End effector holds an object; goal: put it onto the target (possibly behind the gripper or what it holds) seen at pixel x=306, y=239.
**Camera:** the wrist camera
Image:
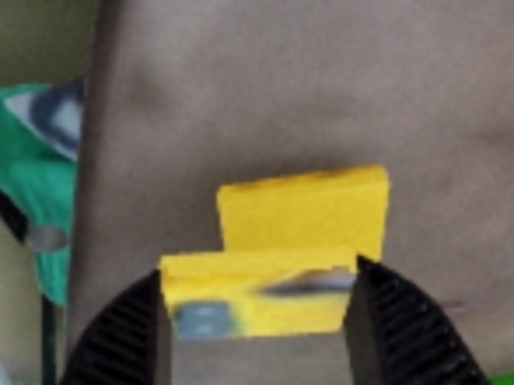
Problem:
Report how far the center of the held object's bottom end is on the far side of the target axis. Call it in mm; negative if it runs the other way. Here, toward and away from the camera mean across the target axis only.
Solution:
-5.5
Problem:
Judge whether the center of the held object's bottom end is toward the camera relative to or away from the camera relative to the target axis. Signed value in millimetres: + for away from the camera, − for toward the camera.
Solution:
-5.5
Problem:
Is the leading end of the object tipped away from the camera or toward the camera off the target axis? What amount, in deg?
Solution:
toward, 9°
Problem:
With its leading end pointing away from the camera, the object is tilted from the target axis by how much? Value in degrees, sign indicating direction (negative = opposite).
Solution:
-9
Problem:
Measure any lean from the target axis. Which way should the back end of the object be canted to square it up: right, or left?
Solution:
It should be canted right.
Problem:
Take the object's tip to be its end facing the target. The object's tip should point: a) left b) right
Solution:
a
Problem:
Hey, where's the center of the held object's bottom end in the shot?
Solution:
(257, 283)
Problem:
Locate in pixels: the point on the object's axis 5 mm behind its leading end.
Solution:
(258, 303)
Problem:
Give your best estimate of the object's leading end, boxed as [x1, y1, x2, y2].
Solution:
[158, 242, 354, 315]
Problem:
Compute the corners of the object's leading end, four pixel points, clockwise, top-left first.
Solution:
(158, 252), (354, 242), (338, 306), (176, 315)
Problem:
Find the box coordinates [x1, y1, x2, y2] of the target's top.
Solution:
[218, 181, 391, 289]
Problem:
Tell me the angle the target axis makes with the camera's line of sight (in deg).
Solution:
51°
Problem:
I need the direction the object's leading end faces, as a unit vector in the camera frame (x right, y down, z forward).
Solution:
[-0.06, -0.82, 0.57]
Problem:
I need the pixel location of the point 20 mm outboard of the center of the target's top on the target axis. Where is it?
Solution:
(323, 306)
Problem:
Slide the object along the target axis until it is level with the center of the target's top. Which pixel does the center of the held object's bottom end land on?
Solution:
(249, 236)
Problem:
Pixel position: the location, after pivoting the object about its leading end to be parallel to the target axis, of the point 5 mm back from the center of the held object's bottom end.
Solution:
(260, 301)
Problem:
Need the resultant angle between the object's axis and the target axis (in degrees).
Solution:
11°
